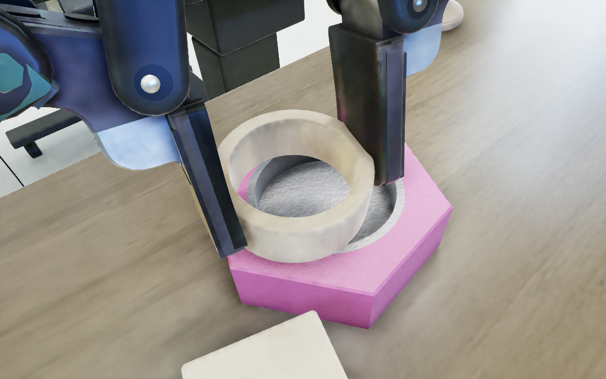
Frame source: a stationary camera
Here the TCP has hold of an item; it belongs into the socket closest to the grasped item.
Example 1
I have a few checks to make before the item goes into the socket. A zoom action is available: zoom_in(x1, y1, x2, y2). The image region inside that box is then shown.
zoom_in(90, 19, 450, 379)
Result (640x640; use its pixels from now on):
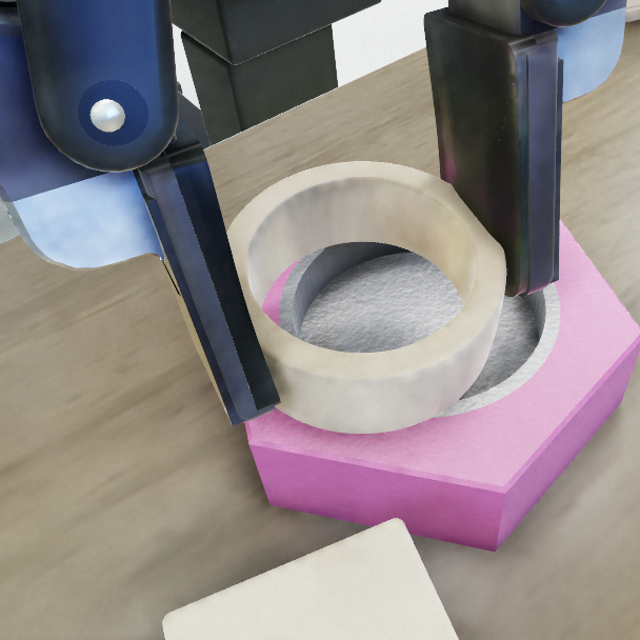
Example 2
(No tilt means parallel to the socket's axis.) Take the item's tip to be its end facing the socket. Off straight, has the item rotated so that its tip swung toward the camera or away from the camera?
Away from the camera
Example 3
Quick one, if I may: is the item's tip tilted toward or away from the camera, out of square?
Away
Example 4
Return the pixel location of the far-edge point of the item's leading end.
(361, 224)
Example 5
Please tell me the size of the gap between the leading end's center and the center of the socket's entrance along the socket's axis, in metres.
0.0056
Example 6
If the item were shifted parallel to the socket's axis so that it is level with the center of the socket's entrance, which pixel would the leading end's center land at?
(365, 341)
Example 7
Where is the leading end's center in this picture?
(362, 318)
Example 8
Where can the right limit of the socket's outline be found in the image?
(543, 293)
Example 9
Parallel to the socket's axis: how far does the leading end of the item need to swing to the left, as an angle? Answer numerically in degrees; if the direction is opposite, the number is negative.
-3
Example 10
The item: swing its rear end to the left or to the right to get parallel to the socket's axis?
Left
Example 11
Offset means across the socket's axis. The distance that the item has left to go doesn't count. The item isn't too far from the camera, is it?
No, it isn't.
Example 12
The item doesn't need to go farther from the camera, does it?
Yes, it does.
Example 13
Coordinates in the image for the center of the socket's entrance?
(417, 300)
